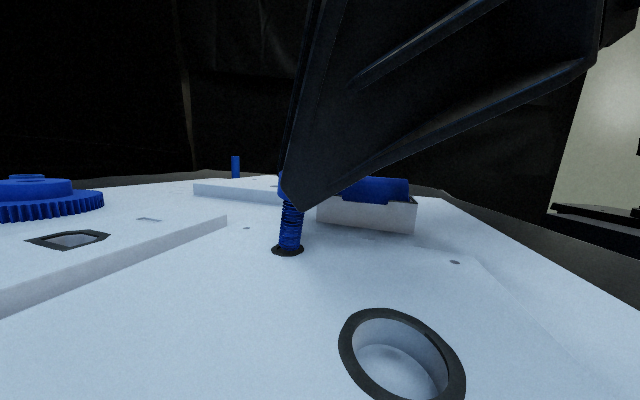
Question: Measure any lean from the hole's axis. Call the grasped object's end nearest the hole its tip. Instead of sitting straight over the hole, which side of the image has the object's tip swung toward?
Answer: Left
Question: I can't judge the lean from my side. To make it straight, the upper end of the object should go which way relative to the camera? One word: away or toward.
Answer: away
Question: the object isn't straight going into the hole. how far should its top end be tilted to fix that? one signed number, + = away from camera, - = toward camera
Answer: +10°
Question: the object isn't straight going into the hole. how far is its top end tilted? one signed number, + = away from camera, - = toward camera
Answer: -10°
